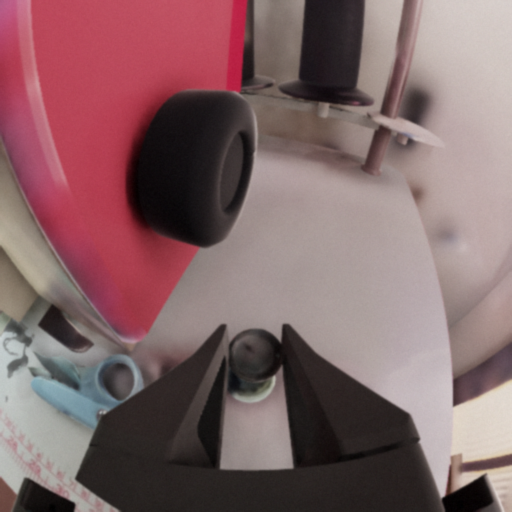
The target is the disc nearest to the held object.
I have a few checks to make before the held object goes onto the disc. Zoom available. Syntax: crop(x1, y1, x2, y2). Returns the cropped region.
crop(200, 280, 340, 420)
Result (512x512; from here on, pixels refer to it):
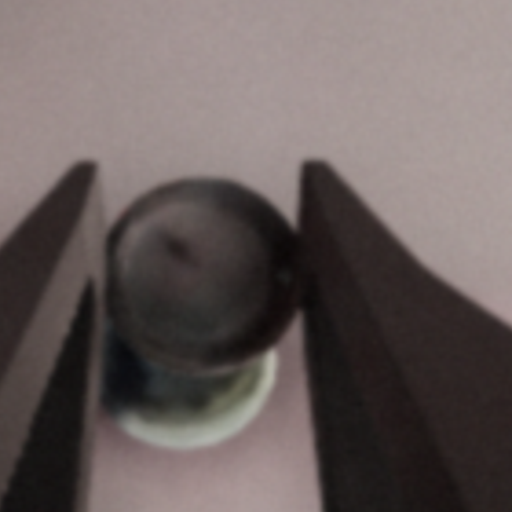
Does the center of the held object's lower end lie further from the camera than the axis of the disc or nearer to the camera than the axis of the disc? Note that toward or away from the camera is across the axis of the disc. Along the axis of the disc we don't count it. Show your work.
Bottom at [202, 276], disc at [182, 355]
Gap along the axis ≈ 28.8 mm
Pushed straight on, it lands at [191, 335]
Its miss has a component of 21.3 px further from the camera
Scale that way ≈ 5.86 px/mm
Offset = 21.3 / 5.86 = 3.6 mm
Answer: further
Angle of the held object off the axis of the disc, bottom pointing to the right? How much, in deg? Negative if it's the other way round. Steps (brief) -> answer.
Bottom at [202, 276]
10 mm back along its center line: [201, 258]
If it were straight, that would be at [207, 249]
The difference has a component of 4.2 px to the left
At about 8.21 px/mm, that's 4.2 / 8.21 = 0.5 mm
Its top leans asin(0.5 / 10) = 3° that way, so its bottom points to the right
Answer: +3
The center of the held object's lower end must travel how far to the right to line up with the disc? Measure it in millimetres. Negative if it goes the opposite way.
-0.9
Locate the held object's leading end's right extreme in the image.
[303, 291]
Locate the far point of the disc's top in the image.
[197, 272]
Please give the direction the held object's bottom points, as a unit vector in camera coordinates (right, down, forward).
[0.01, 0.58, 0.82]
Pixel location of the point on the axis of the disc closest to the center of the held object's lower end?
[191, 300]
